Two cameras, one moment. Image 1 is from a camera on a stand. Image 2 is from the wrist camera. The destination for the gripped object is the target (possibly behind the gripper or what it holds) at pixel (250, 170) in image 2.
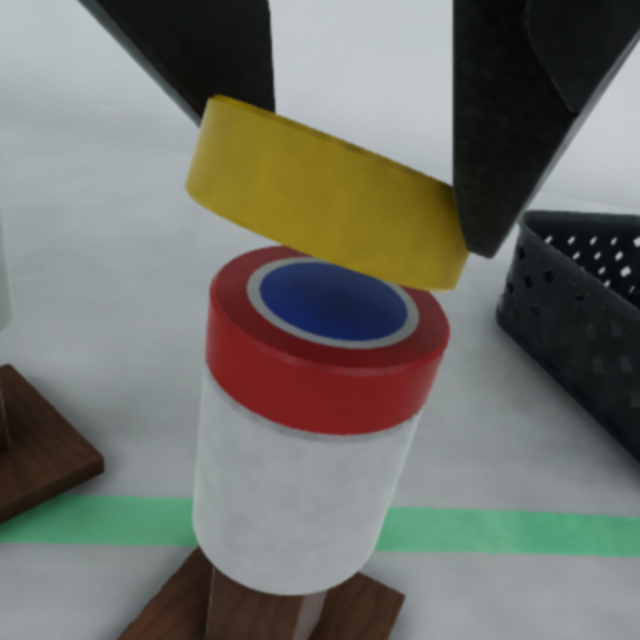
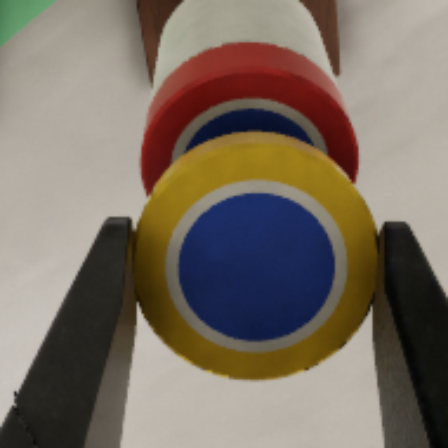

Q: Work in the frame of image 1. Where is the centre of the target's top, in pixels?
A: [335, 298]
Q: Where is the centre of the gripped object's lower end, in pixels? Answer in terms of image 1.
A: [324, 240]
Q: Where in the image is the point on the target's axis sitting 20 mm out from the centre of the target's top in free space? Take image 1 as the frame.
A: [359, 183]
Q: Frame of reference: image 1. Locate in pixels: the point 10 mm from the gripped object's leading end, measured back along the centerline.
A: [347, 173]
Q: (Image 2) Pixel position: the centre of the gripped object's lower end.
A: [254, 245]
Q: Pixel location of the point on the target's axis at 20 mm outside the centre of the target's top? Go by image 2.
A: [255, 233]
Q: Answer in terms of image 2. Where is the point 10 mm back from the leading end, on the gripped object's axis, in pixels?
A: [256, 263]
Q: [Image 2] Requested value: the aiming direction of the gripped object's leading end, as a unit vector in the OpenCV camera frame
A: [-0.04, -0.21, 0.98]
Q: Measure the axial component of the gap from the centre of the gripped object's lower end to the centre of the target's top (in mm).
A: 13
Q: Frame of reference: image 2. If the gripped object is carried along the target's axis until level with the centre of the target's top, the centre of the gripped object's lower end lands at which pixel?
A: [251, 205]
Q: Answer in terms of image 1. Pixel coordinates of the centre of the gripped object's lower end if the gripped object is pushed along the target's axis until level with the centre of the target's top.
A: [310, 314]
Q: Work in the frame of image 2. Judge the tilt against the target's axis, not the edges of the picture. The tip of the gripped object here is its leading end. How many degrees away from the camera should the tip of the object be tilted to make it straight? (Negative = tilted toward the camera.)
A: -19°
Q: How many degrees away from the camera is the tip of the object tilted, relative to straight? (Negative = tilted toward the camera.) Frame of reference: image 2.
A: 19°
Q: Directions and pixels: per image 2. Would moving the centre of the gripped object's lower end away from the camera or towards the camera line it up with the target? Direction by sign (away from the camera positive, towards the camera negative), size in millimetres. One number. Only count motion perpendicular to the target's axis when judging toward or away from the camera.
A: -8
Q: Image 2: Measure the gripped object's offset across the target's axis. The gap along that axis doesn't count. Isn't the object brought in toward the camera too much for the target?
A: No
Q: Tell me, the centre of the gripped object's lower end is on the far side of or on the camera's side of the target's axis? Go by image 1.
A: camera's side
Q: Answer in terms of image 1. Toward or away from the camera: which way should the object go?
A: Away from the camera
